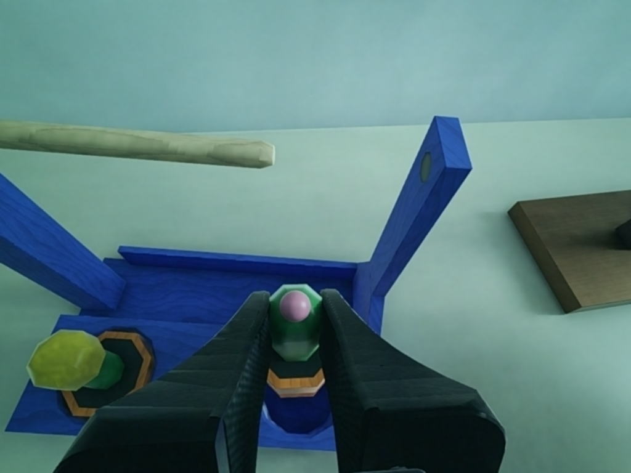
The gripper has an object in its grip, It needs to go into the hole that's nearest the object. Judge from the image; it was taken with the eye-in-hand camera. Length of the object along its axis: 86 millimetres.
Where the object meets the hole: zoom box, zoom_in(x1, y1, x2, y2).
zoom_in(140, 203, 410, 473)
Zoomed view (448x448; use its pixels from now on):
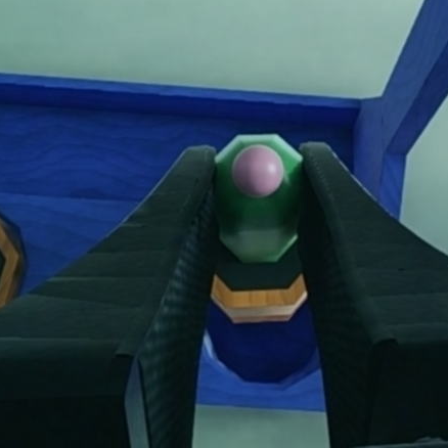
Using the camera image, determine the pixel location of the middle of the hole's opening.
(268, 301)
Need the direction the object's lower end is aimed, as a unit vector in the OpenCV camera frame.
[-0.05, 0.52, 0.85]
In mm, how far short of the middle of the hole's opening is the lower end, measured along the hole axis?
Unclear when looking along the axis: about 0 to 7 mm. A side view would help.
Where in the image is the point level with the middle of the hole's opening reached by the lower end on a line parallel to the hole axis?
(259, 253)
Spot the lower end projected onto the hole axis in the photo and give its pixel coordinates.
(268, 300)
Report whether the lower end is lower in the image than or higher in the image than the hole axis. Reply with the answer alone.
Higher
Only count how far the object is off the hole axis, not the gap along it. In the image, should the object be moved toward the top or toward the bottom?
Bottom
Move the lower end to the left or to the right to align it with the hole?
Right
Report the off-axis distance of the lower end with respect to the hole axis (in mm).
14 mm
